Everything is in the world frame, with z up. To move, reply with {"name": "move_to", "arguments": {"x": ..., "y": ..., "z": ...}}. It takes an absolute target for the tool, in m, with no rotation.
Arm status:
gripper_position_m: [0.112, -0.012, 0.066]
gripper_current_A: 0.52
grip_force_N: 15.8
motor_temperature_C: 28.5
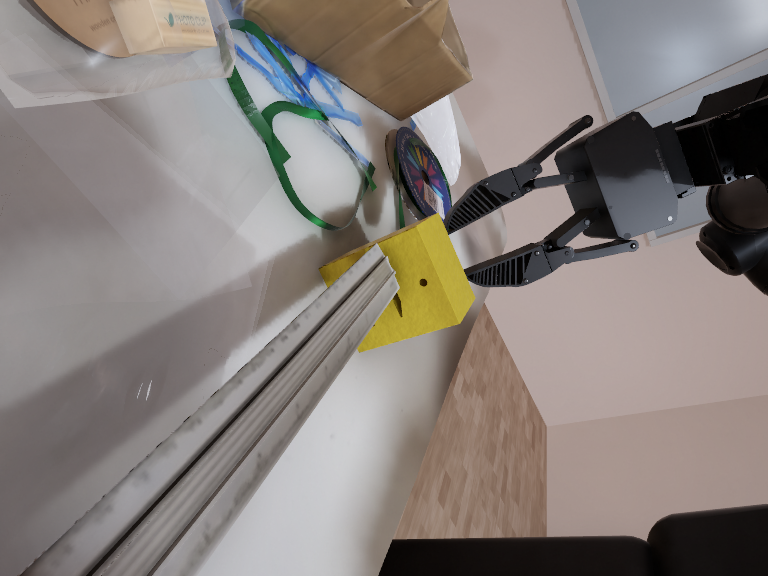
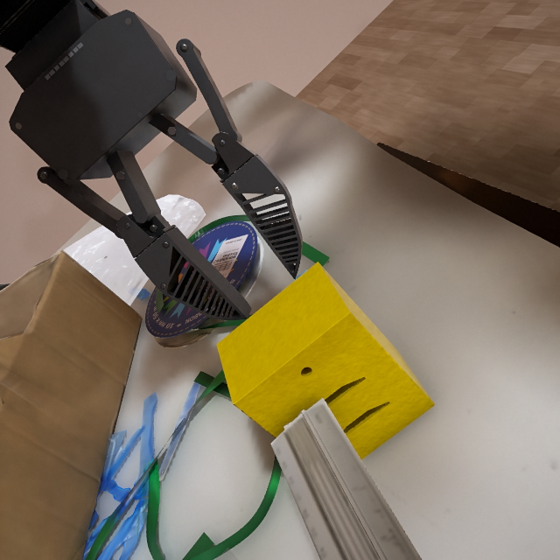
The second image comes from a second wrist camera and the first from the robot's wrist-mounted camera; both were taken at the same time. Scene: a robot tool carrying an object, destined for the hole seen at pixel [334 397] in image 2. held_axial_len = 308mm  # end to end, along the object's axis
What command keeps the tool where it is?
{"name": "move_to", "arguments": {"x": 0.112, "y": -0.012, "z": 0.066}}

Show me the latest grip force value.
15.8 N
